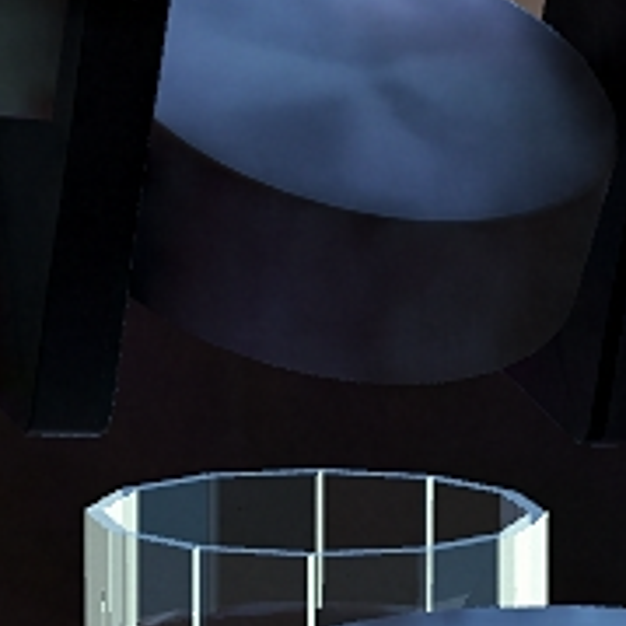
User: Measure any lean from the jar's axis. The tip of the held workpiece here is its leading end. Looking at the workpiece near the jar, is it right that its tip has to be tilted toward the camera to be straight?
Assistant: Yes
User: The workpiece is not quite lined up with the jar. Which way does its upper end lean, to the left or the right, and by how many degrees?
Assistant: To the right, 13°
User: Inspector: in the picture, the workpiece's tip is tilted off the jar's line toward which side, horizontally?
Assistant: Left
